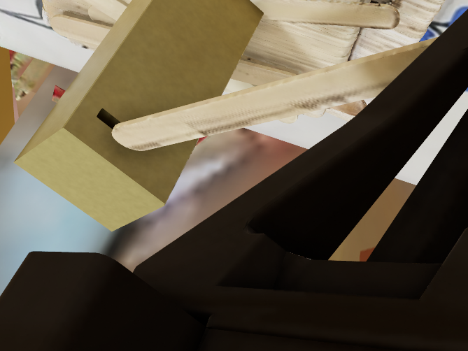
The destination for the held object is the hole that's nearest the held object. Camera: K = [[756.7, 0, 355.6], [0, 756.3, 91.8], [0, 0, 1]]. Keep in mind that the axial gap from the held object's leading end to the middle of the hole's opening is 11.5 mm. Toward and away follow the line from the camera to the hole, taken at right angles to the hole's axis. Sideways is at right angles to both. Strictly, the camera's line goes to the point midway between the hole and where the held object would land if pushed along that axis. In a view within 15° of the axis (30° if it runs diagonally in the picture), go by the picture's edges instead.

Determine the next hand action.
Swing the held object's tail end 12° toward the top of the picture, pivoting on its leading end. Turn it 8° clockwise, as seen from its tail end. Shift the held object 3.8 mm toward the top of the picture and 10.4 mm to the far side. Then slide it straight in.
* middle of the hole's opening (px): [116, 125]
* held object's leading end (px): [119, 140]
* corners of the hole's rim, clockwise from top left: [102, 107], [136, 134], [130, 143], [96, 116]
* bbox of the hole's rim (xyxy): [96, 107, 136, 143]
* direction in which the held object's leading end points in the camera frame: [-0.81, 0.20, 0.55]
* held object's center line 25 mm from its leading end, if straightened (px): [173, 106]
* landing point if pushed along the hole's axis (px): [97, 154]
